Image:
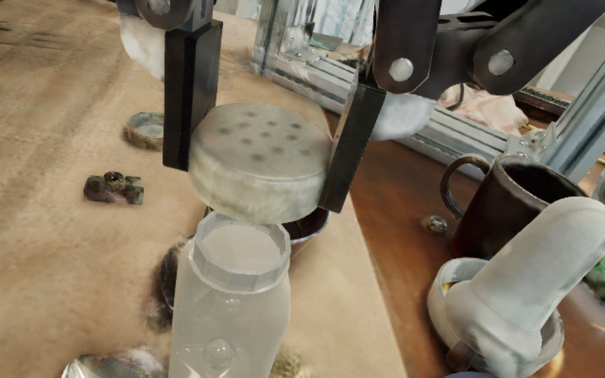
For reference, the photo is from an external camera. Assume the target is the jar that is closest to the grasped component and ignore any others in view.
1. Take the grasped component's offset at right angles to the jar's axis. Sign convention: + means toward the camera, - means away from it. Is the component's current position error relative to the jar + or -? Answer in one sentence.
The error is +.
